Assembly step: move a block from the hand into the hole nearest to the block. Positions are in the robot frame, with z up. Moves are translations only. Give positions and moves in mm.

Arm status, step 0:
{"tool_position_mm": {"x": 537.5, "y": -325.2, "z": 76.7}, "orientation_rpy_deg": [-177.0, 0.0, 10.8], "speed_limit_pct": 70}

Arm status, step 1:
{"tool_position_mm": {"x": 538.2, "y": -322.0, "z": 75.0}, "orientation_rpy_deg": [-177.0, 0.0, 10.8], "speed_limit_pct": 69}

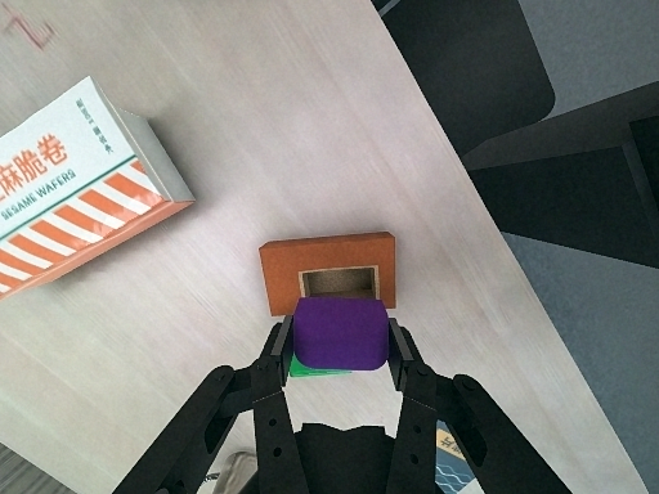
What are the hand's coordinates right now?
{"x": 538.2, "y": -322.0, "z": 75.0}
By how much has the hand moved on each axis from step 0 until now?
{"x": 0.7, "y": 3.2, "z": -1.7}
